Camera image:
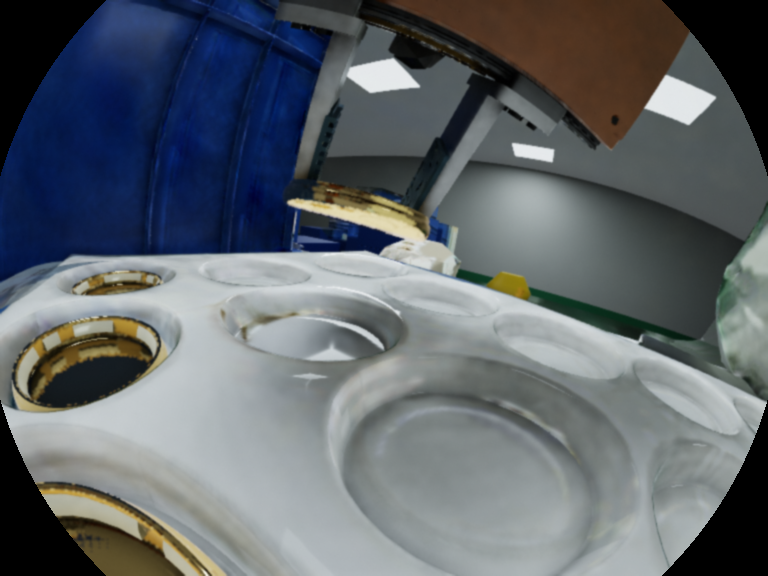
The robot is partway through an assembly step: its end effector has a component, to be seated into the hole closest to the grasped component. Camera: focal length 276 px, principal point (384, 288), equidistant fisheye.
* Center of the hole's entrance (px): (313, 311)
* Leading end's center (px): (353, 223)
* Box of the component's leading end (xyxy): [281, 204, 423, 244]
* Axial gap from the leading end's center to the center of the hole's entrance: 41 mm
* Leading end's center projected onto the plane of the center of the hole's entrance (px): (341, 309)
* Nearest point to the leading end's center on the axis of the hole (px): (324, 219)
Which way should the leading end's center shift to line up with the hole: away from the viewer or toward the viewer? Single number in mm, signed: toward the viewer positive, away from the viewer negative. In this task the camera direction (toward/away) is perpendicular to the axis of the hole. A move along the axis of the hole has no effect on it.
7
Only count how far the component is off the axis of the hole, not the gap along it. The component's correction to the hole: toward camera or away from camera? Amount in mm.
Toward camera, 7 mm.
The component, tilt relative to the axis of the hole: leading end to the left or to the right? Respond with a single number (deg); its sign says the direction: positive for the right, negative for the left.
-7.7
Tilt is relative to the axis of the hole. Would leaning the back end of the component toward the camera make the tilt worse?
No
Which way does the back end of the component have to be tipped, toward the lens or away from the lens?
Toward the lens
